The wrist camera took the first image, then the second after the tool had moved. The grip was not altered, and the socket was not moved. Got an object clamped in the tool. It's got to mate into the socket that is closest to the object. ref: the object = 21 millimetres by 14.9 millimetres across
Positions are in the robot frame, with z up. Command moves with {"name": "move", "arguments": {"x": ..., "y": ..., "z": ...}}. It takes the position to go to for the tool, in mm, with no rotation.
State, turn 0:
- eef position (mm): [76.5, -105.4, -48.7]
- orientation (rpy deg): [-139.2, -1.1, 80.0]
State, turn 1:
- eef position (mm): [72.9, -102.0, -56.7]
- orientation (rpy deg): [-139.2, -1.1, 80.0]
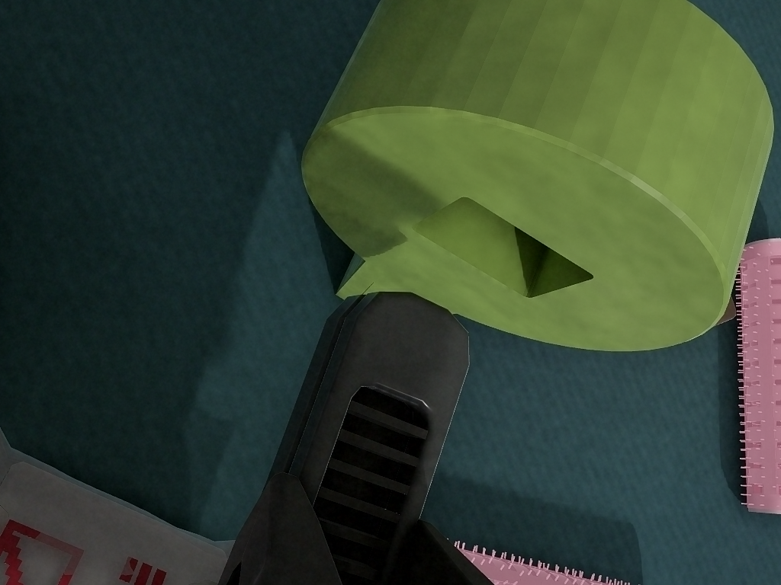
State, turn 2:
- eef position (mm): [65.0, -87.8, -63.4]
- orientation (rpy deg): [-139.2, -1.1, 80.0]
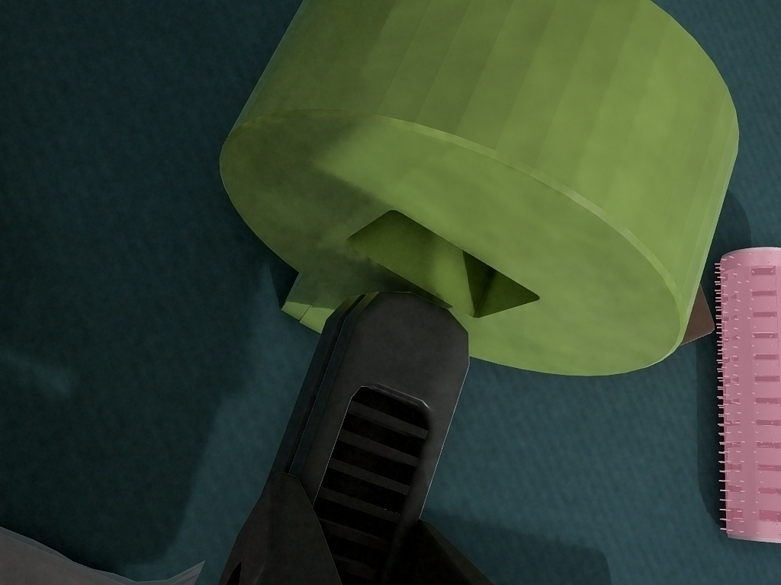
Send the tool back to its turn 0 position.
{"name": "move", "arguments": {"x": 76.5, "y": -105.4, "z": -48.7}}
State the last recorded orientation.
[-139.2, -1.1, 80.0]
